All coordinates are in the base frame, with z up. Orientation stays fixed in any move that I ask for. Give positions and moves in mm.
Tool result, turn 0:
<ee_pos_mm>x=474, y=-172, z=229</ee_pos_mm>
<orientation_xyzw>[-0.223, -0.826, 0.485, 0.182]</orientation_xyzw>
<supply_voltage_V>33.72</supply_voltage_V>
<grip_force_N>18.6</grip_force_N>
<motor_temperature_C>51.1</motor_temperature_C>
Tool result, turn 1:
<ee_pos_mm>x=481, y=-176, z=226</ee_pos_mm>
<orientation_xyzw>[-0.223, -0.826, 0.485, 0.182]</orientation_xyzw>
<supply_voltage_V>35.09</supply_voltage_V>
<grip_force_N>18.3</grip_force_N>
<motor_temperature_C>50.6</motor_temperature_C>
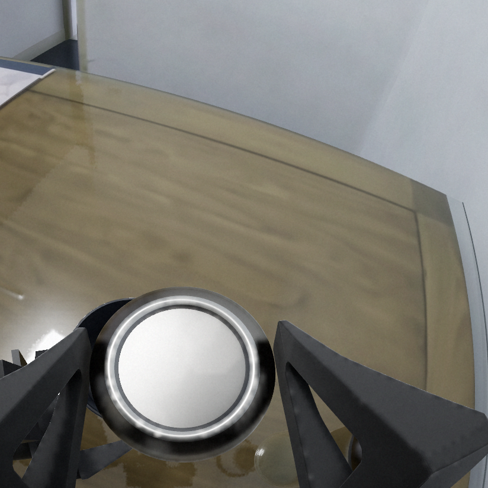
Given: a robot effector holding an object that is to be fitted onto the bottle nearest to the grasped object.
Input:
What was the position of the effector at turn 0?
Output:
x=474, y=-172, z=229
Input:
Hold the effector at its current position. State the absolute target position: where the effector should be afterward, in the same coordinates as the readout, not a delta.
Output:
x=481, y=-176, z=226
